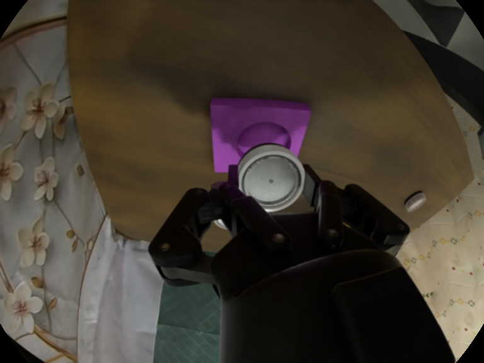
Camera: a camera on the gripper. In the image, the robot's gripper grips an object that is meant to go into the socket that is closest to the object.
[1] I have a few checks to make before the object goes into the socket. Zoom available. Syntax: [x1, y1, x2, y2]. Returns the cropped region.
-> [210, 110, 360, 260]
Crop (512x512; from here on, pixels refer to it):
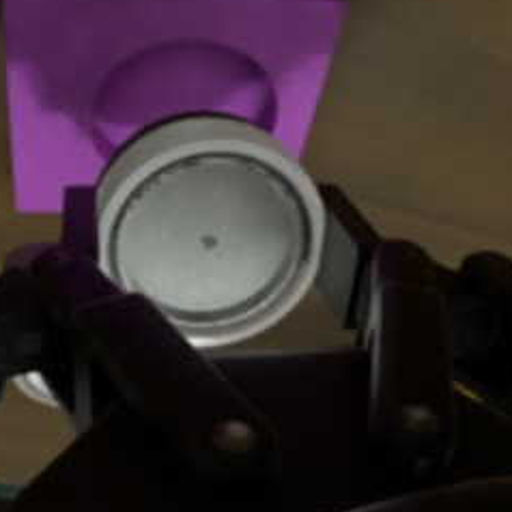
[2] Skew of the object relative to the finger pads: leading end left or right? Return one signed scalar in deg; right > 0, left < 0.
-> 0
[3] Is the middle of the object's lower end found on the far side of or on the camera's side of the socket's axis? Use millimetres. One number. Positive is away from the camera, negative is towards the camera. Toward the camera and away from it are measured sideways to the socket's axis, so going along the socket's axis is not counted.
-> -1.0
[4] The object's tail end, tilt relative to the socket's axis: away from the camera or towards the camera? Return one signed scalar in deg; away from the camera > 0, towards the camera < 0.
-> -21
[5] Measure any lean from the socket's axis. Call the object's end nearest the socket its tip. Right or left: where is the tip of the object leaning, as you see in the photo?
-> left
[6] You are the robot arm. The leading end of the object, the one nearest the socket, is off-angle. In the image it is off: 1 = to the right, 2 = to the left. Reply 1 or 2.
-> 2
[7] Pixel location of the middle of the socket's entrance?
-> (183, 120)
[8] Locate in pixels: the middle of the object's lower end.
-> (197, 211)
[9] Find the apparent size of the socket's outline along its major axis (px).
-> 192
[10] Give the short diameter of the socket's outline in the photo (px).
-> 148
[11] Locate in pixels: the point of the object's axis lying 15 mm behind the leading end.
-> (207, 236)
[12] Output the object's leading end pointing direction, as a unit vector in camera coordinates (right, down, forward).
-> [-0.04, -0.47, 0.88]
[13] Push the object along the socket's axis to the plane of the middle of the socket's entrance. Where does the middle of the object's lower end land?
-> (181, 118)
